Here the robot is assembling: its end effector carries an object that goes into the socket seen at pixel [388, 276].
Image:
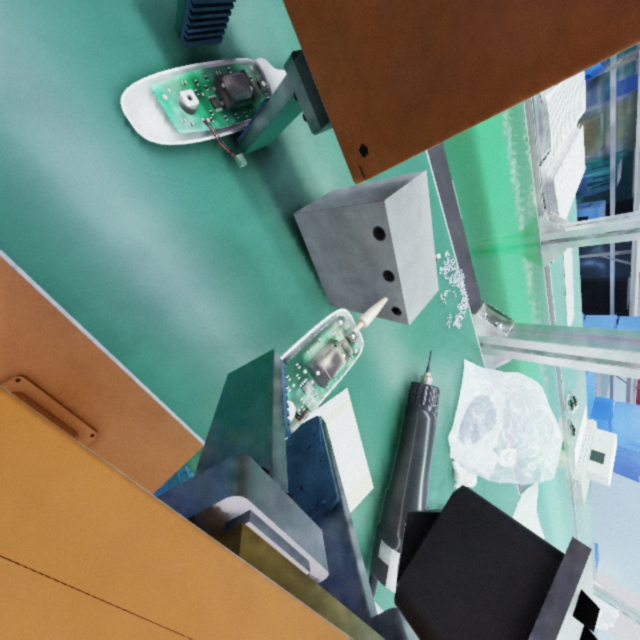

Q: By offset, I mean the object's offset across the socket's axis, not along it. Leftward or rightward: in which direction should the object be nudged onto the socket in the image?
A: Leftward
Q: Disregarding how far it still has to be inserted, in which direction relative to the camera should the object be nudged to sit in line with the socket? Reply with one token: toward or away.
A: toward
